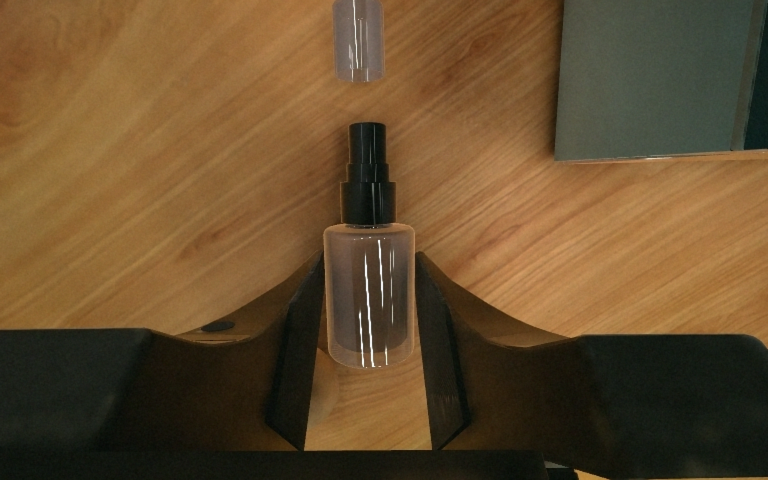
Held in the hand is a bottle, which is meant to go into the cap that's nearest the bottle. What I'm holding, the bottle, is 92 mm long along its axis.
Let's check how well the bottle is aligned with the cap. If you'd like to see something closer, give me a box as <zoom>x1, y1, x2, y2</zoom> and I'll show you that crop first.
<zoom>240, 10, 500, 270</zoom>
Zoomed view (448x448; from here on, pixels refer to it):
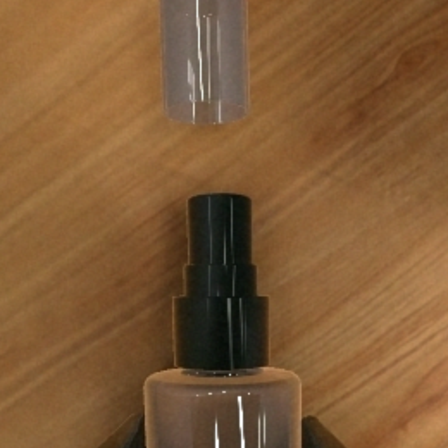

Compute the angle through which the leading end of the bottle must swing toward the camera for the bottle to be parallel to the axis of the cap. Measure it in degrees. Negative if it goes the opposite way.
1.2

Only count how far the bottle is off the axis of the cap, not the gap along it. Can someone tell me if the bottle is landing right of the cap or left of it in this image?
It's landing right of it.

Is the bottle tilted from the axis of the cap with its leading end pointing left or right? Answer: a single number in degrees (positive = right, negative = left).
0.6

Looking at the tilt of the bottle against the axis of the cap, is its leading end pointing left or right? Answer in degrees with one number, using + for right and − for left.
0.6

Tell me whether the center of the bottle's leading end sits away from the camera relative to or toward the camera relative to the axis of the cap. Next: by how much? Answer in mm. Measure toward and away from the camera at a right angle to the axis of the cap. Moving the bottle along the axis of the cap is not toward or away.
Toward, 2.6 mm

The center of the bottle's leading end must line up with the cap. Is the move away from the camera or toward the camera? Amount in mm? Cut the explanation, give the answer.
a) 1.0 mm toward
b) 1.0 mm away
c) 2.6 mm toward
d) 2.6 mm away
d

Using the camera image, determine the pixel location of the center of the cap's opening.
(206, 113)

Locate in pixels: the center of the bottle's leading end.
(219, 197)

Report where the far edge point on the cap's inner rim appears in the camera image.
(207, 123)

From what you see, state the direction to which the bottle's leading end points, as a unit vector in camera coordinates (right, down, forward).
[-0.01, -0.99, -0.17]

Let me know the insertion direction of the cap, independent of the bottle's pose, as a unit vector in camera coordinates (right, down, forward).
[-0.02, -0.98, -0.19]

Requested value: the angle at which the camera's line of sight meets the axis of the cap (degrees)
75.6°

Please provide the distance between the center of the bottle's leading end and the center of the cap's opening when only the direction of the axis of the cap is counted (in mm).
18.2 mm

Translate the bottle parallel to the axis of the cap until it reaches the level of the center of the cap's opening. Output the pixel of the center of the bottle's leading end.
(217, 110)

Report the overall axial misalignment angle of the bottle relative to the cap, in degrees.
1.4°
